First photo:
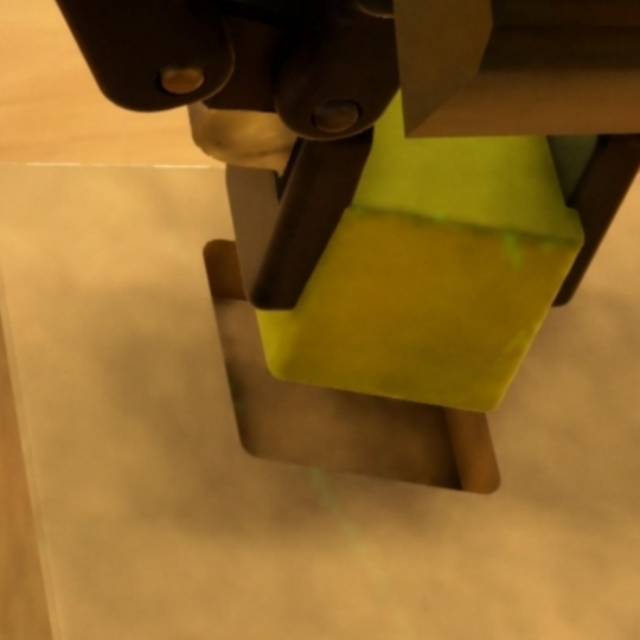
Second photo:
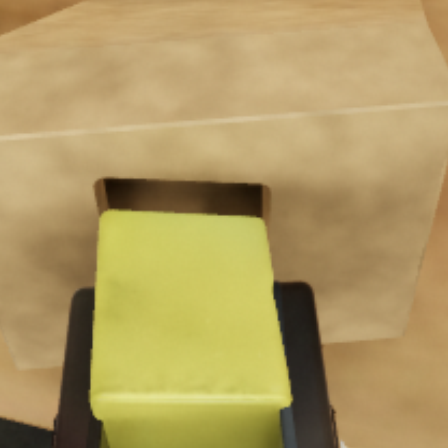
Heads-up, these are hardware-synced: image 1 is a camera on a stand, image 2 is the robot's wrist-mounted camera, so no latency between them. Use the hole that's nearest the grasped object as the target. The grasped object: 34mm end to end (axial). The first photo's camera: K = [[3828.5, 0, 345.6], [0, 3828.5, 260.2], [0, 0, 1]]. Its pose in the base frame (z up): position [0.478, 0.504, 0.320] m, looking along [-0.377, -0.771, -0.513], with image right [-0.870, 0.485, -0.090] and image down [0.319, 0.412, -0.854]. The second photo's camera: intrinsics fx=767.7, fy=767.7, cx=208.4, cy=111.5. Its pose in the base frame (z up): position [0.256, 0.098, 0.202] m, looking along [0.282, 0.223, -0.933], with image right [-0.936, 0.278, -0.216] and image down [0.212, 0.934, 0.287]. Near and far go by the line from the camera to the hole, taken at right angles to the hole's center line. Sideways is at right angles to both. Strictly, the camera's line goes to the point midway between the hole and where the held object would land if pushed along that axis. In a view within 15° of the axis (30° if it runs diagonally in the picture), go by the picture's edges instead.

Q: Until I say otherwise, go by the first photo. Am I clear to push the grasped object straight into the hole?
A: Not yet. Shift the grasped object 2.0 mm to the right and 2.8 mm nearer to the camera. Then push it straight in.
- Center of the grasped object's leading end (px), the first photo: (362, 301)
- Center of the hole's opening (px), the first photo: (350, 365)
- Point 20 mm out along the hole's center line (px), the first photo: (397, 269)
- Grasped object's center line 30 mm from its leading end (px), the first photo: (431, 147)
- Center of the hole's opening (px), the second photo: (187, 237)
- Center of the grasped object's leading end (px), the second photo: (187, 262)
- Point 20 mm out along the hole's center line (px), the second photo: (193, 328)
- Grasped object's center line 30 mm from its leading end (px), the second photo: (194, 422)
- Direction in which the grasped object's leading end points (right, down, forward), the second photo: [-0.06, -0.67, 0.74]
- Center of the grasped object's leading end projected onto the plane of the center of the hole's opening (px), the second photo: (185, 225)
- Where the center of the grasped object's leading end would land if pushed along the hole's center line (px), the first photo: (343, 341)
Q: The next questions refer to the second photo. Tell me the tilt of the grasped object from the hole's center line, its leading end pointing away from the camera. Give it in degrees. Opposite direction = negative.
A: 1
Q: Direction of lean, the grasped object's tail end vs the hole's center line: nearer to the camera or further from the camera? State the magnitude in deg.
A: Nearer, 1°
